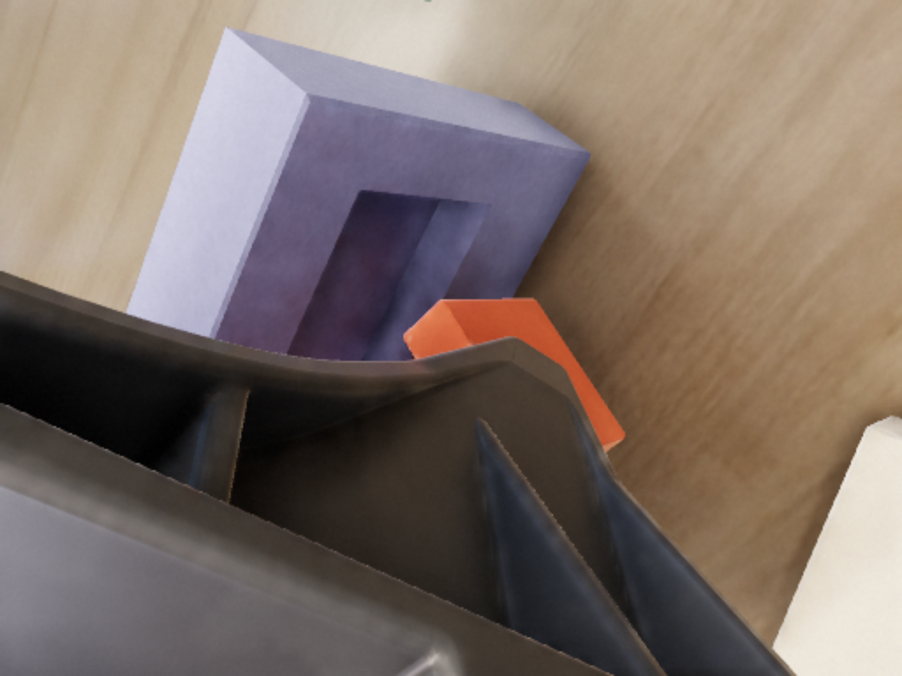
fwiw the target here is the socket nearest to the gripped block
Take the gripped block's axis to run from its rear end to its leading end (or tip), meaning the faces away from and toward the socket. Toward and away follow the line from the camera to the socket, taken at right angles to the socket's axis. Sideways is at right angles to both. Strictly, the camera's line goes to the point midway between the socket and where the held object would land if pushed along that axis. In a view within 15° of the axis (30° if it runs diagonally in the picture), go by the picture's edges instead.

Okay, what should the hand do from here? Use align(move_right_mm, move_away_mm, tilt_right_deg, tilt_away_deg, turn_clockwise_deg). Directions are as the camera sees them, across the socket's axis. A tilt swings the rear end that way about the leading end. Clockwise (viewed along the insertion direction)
align(3.5, 0.5, 13, -13, -4)

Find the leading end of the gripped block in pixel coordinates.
(378, 398)

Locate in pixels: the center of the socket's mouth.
(357, 348)

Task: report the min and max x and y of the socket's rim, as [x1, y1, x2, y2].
[224, 189, 492, 492]

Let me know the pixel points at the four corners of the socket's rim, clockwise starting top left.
(359, 189), (492, 204), (356, 464), (224, 492)

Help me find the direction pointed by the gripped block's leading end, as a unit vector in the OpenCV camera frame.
[-0.51, -0.81, 0.31]

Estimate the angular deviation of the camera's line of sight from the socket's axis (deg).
56°

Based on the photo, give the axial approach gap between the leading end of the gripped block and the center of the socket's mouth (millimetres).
11 mm

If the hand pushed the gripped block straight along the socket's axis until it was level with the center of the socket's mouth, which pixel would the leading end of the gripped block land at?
(342, 360)

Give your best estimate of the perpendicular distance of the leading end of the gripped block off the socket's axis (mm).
4 mm
